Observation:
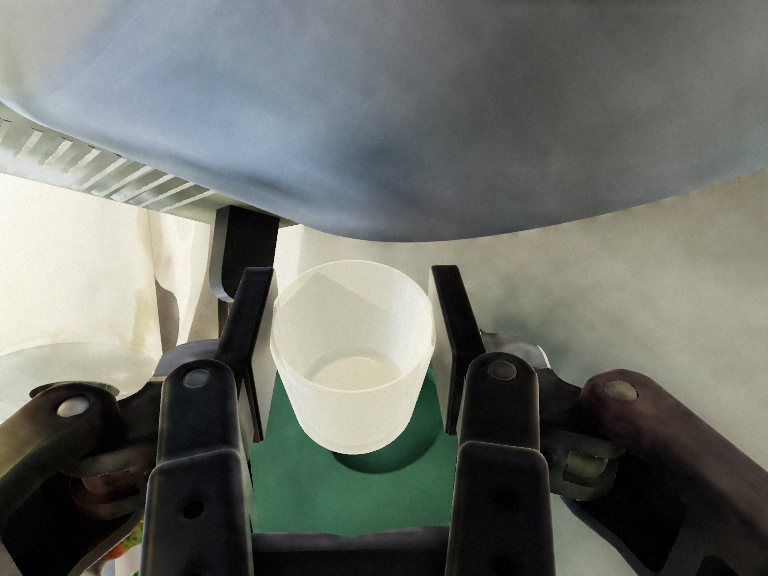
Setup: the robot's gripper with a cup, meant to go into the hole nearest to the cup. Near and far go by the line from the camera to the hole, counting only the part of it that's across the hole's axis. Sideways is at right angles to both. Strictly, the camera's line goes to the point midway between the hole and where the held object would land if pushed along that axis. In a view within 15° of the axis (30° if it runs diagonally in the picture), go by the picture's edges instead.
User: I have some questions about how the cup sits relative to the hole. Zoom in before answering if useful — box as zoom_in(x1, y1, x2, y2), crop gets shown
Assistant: zoom_in(220, 260, 500, 540)
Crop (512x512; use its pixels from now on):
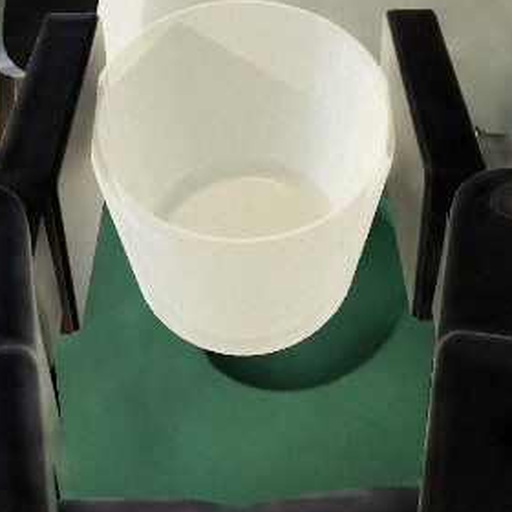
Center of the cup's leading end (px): (245, 257)
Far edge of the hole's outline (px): (243, 185)
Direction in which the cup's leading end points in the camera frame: [-0.03, 0.64, 0.77]
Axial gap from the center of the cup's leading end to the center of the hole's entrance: 7.2 mm
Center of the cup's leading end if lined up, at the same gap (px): (283, 251)
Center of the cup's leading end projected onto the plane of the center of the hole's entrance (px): (257, 277)
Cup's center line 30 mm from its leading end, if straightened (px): (187, 158)
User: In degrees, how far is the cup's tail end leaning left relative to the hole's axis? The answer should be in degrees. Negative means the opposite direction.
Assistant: -14
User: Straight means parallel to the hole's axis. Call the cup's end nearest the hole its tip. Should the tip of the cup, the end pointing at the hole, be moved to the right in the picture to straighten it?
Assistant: Yes
